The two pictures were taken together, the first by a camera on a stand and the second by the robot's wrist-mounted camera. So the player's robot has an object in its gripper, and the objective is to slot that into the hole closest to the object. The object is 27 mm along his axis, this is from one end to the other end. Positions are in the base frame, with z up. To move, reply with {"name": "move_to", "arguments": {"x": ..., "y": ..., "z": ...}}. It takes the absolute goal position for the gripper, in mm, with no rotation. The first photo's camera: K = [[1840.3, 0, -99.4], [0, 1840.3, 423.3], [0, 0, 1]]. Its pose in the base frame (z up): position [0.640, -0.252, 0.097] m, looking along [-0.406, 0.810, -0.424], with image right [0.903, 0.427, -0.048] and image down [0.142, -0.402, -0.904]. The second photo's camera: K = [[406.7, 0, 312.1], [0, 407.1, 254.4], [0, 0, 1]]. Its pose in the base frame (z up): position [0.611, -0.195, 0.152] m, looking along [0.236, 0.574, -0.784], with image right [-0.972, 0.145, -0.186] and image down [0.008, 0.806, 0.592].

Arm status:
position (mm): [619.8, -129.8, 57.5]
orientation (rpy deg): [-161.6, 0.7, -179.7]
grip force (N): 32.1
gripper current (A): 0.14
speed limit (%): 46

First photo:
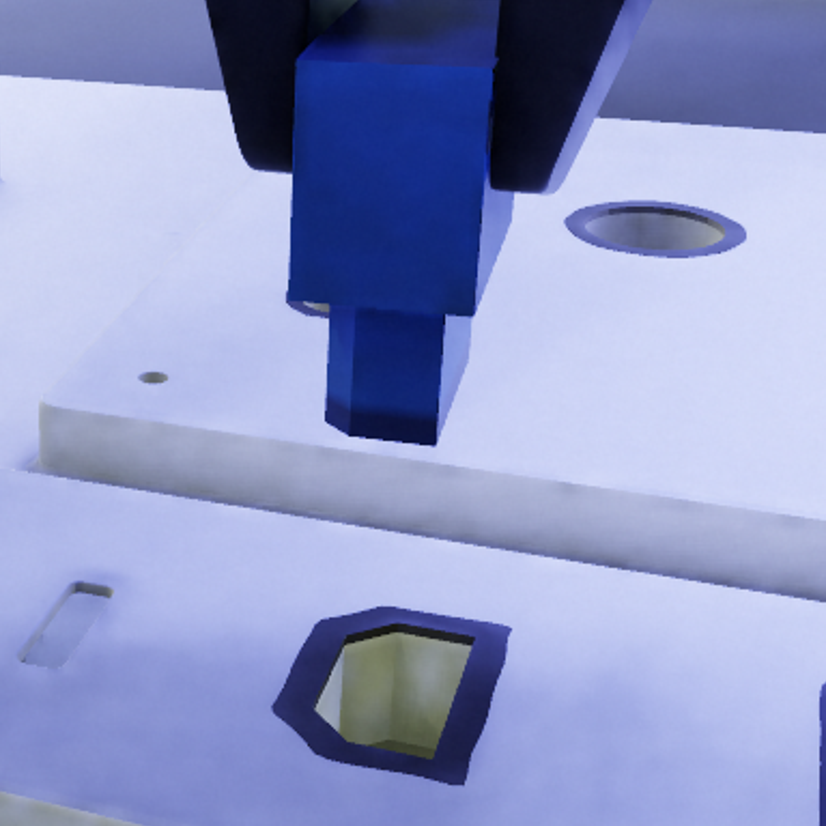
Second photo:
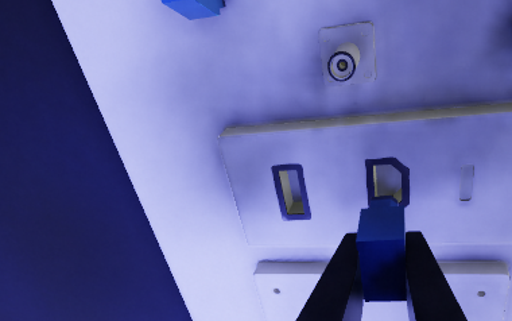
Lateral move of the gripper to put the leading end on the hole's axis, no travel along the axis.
{"name": "move_to", "arguments": {"x": 620.5, "y": -127.0, "z": 57.5}}
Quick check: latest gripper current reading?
0.14 A
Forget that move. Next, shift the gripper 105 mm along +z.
{"name": "move_to", "arguments": {"x": 619.8, "y": -129.8, "z": 162.5}}
